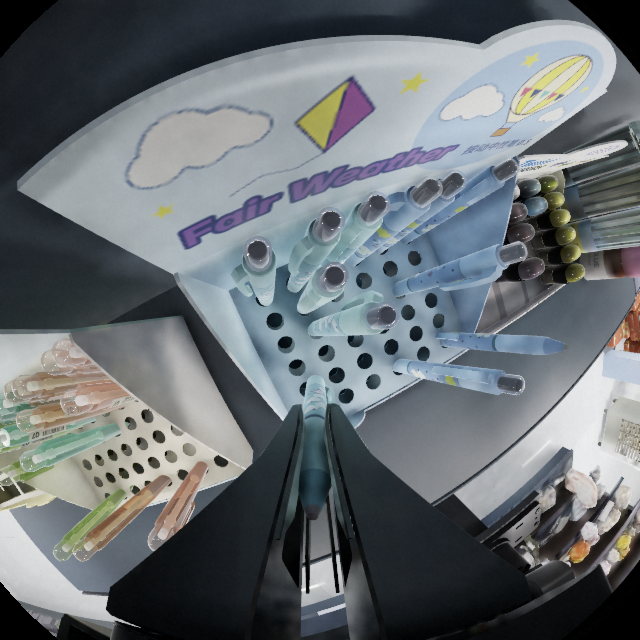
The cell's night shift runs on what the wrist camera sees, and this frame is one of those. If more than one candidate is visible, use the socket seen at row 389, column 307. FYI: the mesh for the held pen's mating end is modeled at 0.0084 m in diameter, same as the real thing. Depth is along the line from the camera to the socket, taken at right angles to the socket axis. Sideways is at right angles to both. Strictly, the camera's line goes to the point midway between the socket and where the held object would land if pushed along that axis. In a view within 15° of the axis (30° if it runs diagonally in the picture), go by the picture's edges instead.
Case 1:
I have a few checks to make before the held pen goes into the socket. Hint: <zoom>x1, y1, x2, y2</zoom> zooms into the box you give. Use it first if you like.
<zoom>260, 330, 360, 430</zoom>
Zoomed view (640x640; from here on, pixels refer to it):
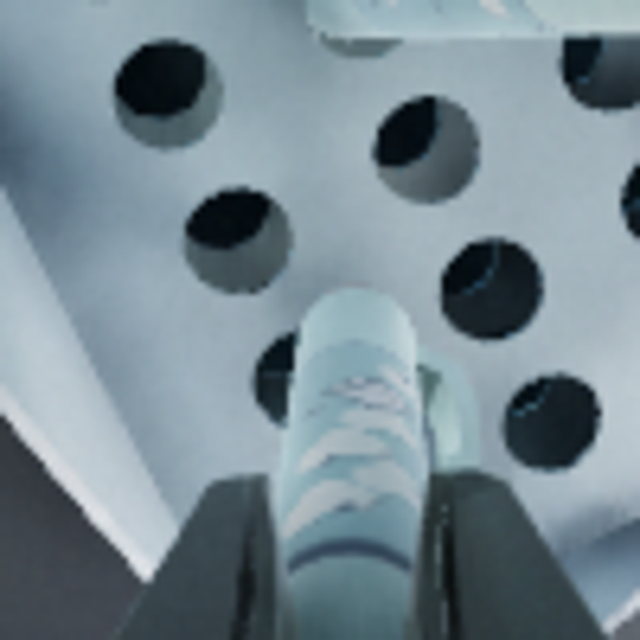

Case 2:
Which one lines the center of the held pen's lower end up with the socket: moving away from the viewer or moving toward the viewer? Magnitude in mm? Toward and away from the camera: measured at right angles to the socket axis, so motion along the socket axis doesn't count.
5 mm away

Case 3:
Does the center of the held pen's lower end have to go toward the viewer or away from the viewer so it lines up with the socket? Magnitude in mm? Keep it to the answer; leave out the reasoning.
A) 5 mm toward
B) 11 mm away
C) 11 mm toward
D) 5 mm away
D

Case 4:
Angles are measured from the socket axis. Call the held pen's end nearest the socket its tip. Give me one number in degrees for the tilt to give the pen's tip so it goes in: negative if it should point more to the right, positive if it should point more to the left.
+6°

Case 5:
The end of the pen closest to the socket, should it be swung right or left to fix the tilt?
It should be swung left.

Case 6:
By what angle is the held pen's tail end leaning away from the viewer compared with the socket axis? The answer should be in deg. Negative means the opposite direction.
-6

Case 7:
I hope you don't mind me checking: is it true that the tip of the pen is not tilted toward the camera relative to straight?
Yes
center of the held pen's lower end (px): (357, 316)
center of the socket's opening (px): (306, 381)
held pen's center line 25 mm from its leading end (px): (355, 372)
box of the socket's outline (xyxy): [252, 329, 360, 432]
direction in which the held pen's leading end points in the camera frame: [-0.01, 0.00, 1.00]
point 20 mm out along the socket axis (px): (330, 442)
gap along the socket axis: 2 mm
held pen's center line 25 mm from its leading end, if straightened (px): (395, 386)
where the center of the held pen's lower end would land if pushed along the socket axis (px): (354, 312)
